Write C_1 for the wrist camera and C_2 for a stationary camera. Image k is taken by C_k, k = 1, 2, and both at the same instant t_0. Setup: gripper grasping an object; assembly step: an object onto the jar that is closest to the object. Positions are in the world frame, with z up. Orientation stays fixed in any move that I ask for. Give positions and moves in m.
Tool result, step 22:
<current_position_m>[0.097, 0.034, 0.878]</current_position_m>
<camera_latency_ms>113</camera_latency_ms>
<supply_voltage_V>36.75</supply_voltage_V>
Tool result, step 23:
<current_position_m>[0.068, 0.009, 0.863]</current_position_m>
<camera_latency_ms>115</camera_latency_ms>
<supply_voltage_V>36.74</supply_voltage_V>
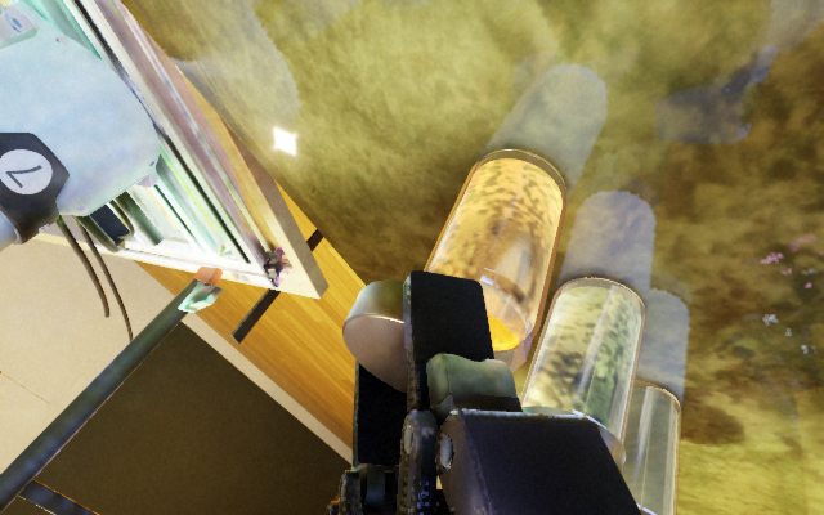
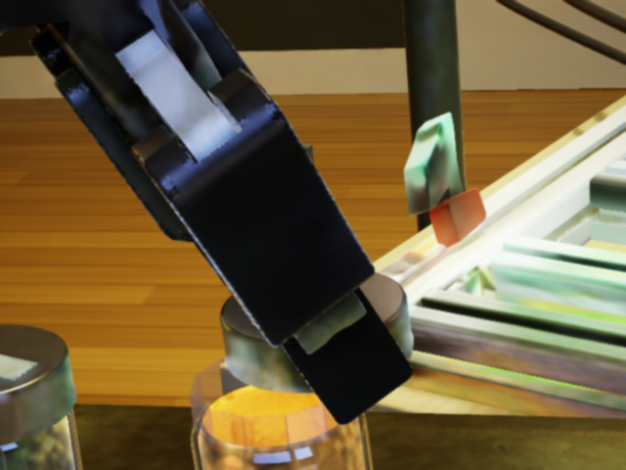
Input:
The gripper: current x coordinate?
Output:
0.068
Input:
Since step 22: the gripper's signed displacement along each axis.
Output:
[-0.029, -0.025, -0.015]
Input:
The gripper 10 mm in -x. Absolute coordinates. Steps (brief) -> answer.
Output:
Now at [0.068, 0.009, 0.863]
Move by [-0.010, 0.000, 0.000]
x: 0.068 - 0.010 = 0.058
y: 0.009 + 0.000 = 0.009
z: 0.863 + 0.000 = 0.863
Answer: [0.058, 0.009, 0.863]
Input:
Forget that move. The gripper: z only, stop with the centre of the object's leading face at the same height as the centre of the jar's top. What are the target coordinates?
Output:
[0.068, 0.009, 0.859]
